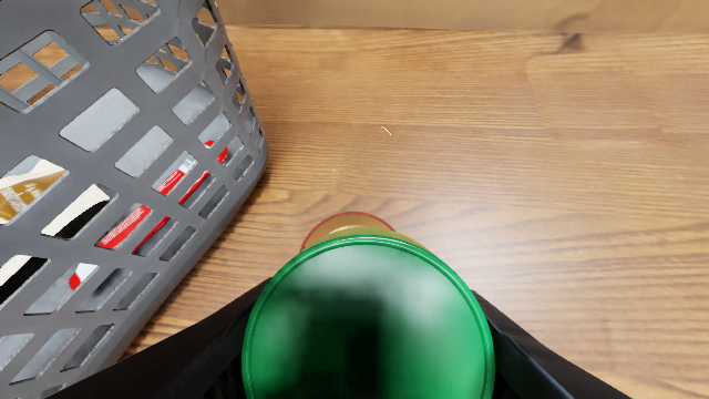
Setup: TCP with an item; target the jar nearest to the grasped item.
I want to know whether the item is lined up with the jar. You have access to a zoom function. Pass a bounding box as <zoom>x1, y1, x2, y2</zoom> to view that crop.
<zoom>220, 119, 500, 399</zoom>
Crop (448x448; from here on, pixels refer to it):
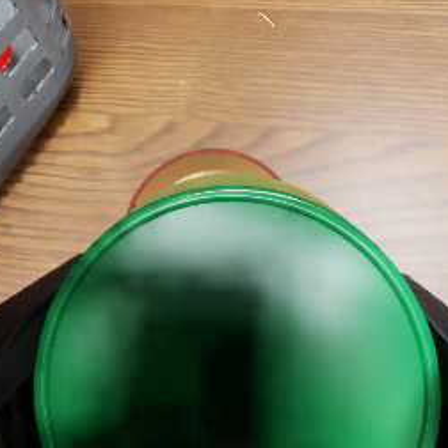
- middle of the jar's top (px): (211, 231)
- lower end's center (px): (232, 331)
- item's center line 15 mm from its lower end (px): (233, 371)
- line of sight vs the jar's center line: 11°
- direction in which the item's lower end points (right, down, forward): [0.04, 0.03, 1.00]
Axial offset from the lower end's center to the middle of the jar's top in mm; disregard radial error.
Unclear when looking along the axis: about 28 to 43 mm. A look from the side would settle it.
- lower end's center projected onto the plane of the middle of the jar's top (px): (235, 325)
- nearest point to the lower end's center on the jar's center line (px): (200, 203)
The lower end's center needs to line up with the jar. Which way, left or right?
left
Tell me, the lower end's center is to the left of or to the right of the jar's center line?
right
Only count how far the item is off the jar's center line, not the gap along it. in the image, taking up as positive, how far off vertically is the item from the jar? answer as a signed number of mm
-28 mm
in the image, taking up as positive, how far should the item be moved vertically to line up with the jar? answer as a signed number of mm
+28 mm
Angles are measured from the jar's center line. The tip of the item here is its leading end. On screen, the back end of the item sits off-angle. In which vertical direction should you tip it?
Up
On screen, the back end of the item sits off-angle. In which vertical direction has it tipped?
Down
